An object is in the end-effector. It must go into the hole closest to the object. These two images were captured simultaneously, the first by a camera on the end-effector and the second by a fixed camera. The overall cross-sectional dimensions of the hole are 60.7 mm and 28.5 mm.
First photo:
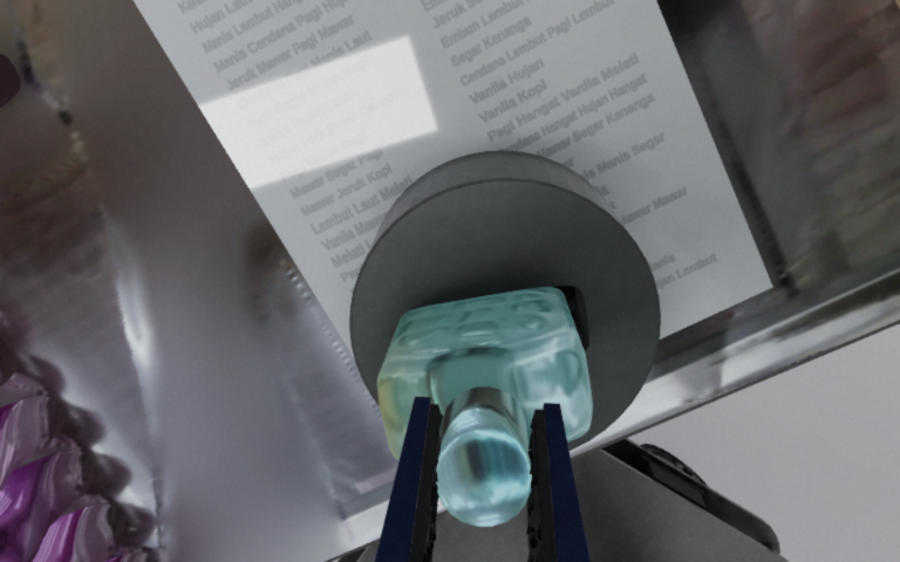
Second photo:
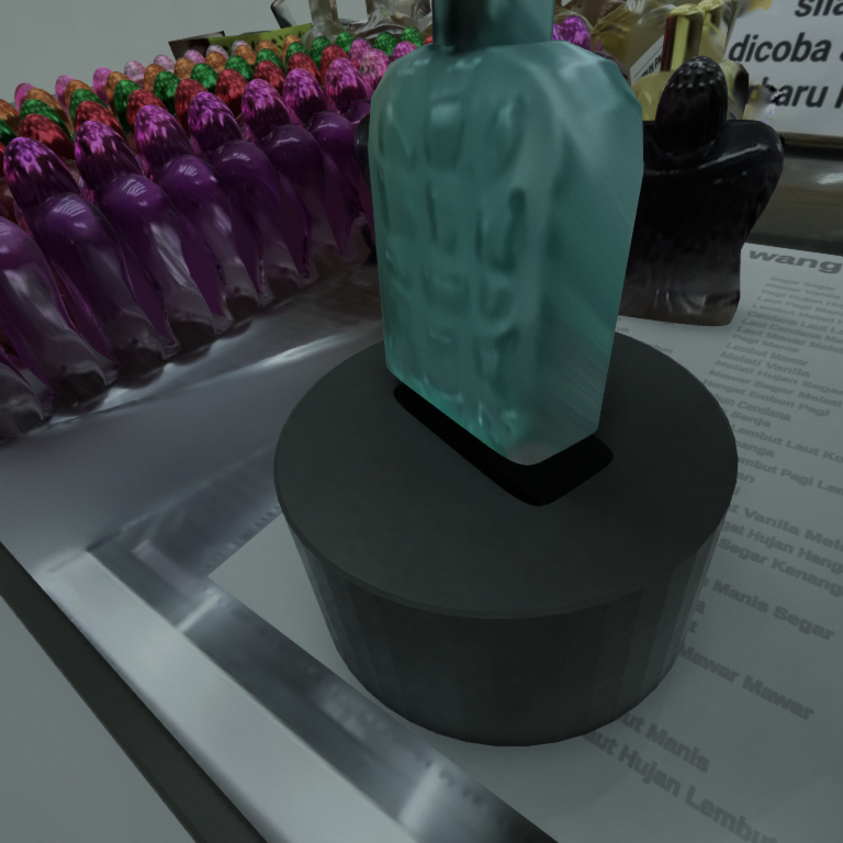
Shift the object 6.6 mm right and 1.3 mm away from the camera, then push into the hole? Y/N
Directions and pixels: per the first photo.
No. Tilt the object's tail end 5° away from the camera, pivoting on its leading end. Then make that move, and guide it straight in.

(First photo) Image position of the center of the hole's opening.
(503, 331)

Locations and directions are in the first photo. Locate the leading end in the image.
(485, 332)

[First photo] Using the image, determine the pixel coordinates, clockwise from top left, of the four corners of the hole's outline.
(414, 308), (582, 281), (592, 354), (429, 378)

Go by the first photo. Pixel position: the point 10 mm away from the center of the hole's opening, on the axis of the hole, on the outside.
(504, 342)

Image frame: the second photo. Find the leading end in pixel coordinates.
(481, 396)

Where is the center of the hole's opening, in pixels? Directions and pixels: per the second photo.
(492, 420)

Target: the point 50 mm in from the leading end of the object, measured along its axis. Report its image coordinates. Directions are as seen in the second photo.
(487, 198)

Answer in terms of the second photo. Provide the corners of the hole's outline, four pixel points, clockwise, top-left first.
(383, 391), (463, 353), (625, 454), (533, 515)

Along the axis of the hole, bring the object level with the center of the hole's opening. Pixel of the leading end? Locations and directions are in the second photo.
(482, 405)

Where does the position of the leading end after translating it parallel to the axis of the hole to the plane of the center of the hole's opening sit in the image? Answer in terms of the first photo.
(485, 329)
